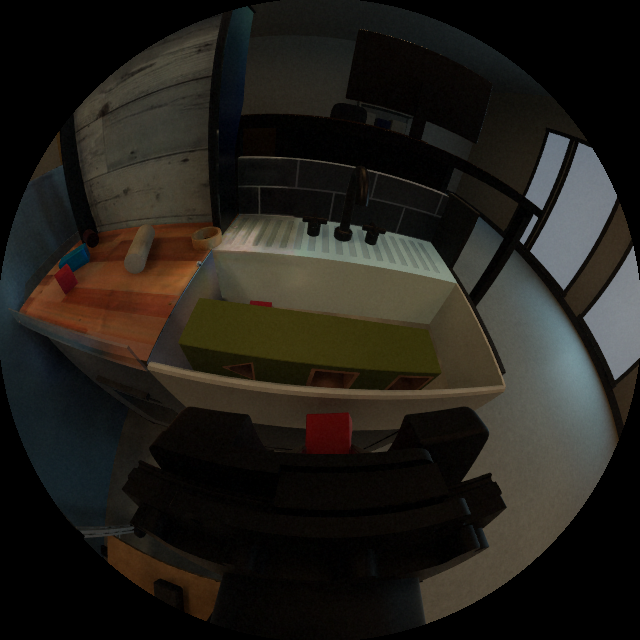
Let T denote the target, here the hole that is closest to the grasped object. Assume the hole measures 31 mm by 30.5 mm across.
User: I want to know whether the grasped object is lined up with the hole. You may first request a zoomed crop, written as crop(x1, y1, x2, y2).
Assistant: crop(250, 310, 410, 470)
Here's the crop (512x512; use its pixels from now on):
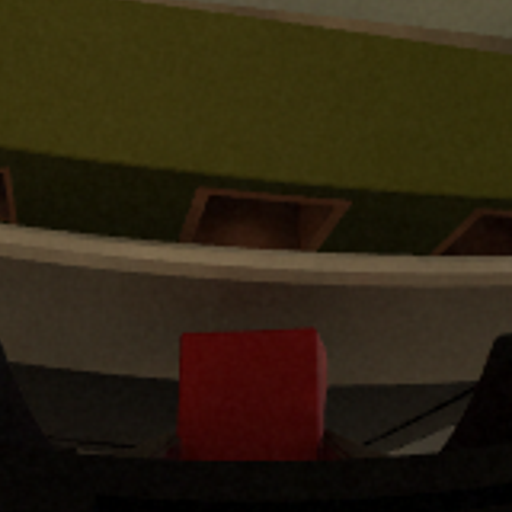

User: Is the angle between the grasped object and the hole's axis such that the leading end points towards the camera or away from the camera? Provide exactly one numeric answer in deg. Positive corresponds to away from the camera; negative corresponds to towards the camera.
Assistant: -4

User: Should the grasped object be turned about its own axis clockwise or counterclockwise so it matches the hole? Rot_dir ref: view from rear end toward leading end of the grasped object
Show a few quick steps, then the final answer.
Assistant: Across its leading end, its midline runs from [195, 343] to [322, 339]
Matched to the hole, that would run from [194, 339] to [319, 344]
So it's rolled about 23° counterclockwise
Answer: Clockwise

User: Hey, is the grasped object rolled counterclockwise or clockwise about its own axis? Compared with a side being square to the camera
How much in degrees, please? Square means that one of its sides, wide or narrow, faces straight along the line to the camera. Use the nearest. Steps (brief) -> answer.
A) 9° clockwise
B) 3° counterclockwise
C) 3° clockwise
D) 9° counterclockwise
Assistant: Across its leading end, its midline runs from [195, 343] to [322, 339]
Square to the camera, that would run from [193, 341] to [322, 341]
So it's rolled about 9° counterclockwise
Answer: D

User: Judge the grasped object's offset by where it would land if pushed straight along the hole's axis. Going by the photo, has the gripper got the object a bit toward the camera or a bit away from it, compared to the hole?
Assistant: A bit toward the camera, 6.8 mm.

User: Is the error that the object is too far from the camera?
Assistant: No

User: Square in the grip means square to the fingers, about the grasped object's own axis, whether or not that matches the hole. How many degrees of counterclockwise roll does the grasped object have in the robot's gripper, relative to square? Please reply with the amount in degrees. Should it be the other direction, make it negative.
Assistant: +10
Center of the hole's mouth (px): [259, 227]
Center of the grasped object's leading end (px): [258, 342]
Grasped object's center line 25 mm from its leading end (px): [257, 450]
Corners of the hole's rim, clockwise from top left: [209, 194], [336, 206], [301, 255], [189, 245]
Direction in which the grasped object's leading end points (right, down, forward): [0.02, -0.80, 0.60]

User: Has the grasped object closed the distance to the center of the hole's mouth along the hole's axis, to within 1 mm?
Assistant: No
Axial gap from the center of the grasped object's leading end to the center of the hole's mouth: 32.5 mm
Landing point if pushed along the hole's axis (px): [257, 216]
